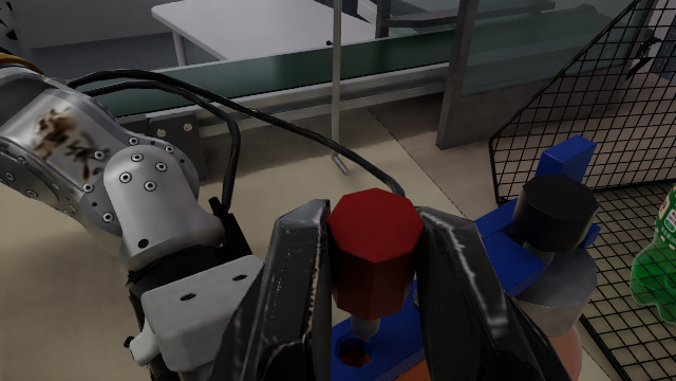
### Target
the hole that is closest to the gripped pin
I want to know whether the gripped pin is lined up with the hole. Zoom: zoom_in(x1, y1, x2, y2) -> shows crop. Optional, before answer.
zoom_in(280, 220, 440, 380)
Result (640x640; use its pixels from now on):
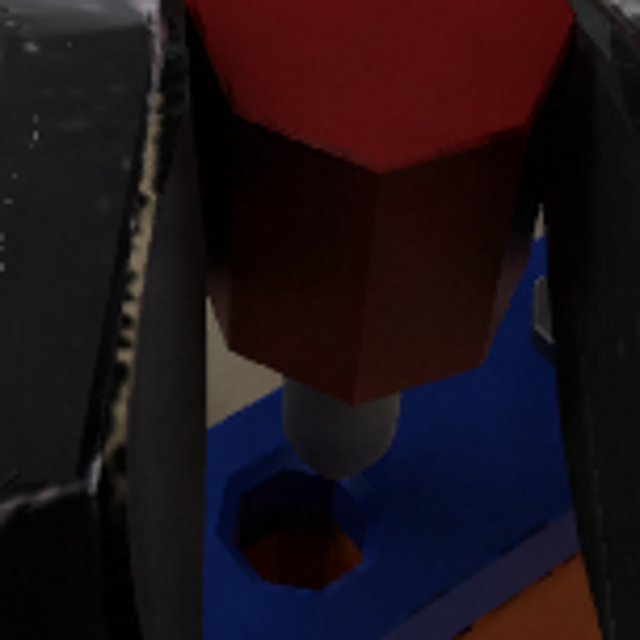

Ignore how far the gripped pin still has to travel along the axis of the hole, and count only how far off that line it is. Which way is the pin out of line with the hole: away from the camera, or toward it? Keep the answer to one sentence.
It is out of line away from the camera.

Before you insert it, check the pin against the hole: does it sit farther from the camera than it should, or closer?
Farther

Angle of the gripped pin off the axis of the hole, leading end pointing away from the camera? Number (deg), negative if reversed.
7

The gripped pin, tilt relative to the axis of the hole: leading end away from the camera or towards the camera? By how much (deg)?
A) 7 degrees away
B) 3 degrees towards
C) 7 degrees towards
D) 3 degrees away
A

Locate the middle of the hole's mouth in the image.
x=301, y=519

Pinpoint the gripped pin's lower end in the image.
x=335, y=450

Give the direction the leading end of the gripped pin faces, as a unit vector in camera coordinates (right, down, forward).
[-0.01, 0.70, 0.72]

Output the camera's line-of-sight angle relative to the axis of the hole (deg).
34 degrees

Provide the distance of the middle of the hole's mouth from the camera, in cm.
12.7 cm

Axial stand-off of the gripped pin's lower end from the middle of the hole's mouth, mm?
4.6 mm

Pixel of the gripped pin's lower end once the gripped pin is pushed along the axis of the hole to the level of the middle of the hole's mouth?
x=331, y=493
